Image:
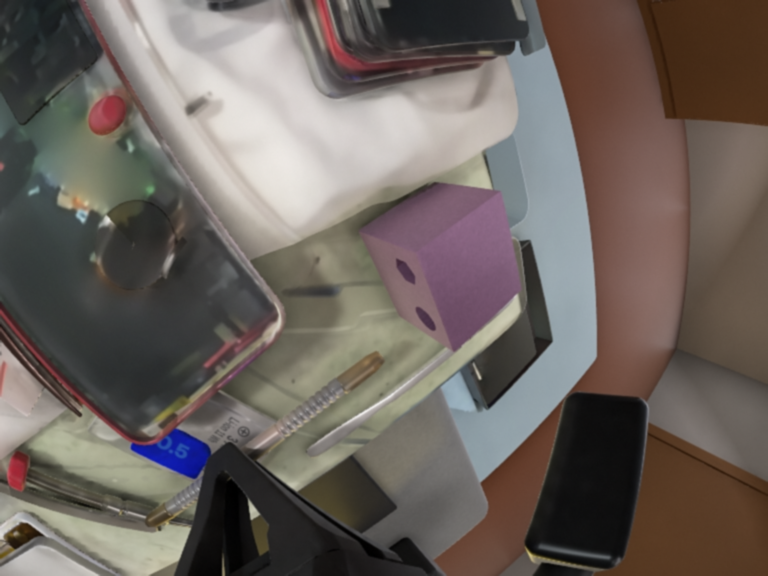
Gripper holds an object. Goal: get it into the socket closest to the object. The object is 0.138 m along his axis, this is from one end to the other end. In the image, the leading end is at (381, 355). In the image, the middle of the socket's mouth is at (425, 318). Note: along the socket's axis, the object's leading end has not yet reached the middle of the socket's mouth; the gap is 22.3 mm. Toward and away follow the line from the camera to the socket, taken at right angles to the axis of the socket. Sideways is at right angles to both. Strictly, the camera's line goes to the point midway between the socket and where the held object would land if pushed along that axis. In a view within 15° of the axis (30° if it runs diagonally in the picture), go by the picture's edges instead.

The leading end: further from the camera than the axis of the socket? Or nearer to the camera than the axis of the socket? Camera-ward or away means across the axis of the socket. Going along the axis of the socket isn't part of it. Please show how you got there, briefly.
Leading end at (381, 355), socket at (425, 318)
Gap along the axis ≈ 22.3 mm
Pushed straight in, it lands at (422, 322)
Its miss has a component of 4.7 px further from the camera
Scale that way ≈ 0.77 px/mm
Offset = 4.7 / 0.77 = 6.1 mm
Final answer: Further

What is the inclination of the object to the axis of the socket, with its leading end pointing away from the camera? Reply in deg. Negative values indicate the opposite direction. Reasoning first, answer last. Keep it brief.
If it were straight, the object would be seen about 81° from end-on
It's seen about 84° from end-on
Its back end leans 84 - 81 = 3° further from the camera, so its leading end points nearer to the camera
Final answer: -3

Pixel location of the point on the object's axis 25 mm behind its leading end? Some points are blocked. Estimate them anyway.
(332, 393)

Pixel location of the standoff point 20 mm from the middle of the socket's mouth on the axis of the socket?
(387, 349)

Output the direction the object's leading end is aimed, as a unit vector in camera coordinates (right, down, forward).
[0.78, -0.59, 0.22]

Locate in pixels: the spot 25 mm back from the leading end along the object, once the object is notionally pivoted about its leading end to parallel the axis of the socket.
(331, 393)
